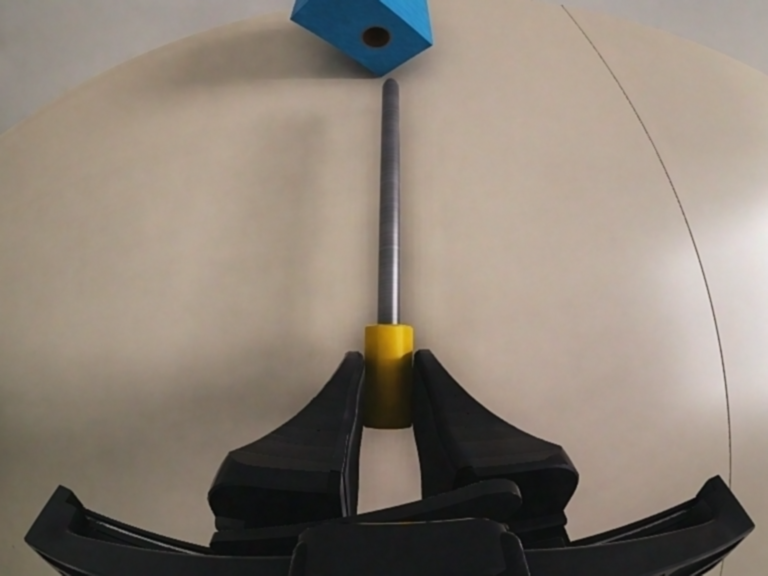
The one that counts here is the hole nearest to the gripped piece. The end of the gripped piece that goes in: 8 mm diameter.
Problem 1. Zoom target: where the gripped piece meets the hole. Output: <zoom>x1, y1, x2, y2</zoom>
<zoom>310, 0, 470, 160</zoom>
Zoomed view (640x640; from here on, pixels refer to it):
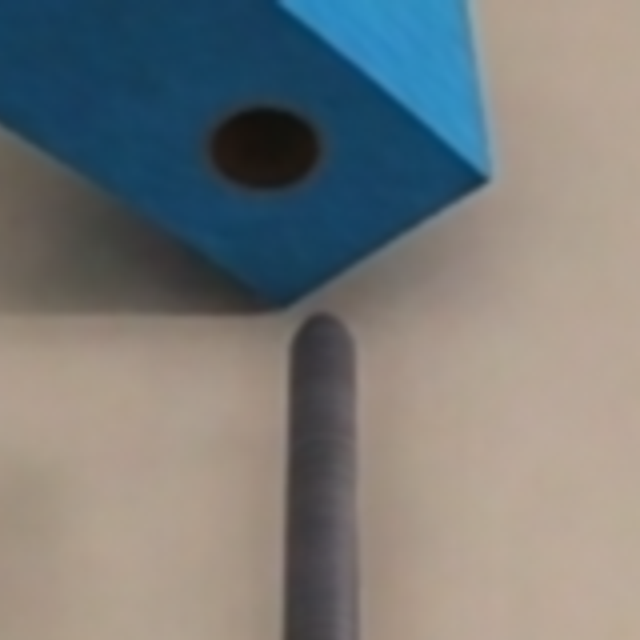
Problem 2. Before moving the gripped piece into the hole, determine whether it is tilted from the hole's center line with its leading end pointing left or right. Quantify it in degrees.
0.7 deg right
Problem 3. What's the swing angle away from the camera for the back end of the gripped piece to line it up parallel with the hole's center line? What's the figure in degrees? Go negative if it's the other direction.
0.6
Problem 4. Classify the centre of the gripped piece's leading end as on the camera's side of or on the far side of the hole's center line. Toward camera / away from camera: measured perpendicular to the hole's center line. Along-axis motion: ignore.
Far side
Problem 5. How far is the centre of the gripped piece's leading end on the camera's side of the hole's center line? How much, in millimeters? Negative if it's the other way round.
-6.8
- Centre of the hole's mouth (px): x=264, y=149
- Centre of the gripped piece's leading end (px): x=323, y=326
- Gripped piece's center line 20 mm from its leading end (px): x=322, y=446
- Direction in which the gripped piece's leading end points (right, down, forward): [0.01, -0.97, 0.23]
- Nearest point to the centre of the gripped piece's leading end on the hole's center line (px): x=261, y=285
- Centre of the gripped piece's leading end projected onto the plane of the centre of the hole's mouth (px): x=321, y=189
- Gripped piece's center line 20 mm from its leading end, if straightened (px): x=325, y=448
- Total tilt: 1.0 deg
